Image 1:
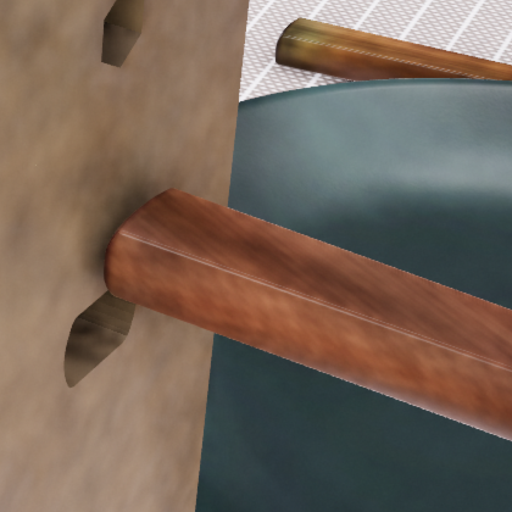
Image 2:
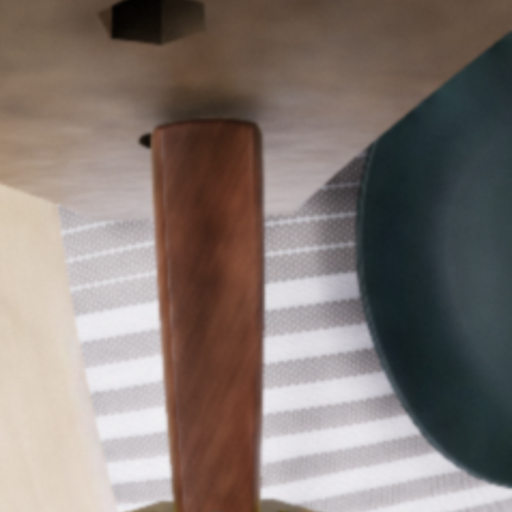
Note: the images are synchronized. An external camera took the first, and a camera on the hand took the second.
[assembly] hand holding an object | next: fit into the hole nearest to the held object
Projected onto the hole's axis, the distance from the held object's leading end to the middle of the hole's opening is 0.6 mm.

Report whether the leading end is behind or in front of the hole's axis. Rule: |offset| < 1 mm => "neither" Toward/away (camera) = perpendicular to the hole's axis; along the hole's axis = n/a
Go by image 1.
in front
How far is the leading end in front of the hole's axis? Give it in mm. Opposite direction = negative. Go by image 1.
4
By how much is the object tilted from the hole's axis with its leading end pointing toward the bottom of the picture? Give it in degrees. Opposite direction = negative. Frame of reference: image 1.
0
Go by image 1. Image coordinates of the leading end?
(125, 235)
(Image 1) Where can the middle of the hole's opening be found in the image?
(101, 329)
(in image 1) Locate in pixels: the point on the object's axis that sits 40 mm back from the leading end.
(429, 343)
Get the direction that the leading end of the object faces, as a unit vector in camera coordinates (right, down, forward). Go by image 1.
[-0.82, -0.33, 0.46]
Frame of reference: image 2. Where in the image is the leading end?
(206, 120)
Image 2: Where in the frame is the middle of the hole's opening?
(189, 139)
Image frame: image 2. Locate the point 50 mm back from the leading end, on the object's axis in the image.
(215, 443)
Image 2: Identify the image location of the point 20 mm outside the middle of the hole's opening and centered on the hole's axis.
(192, 250)
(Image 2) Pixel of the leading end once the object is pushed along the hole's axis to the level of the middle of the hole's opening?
(205, 116)
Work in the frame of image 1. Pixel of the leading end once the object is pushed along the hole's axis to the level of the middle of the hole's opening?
(121, 233)
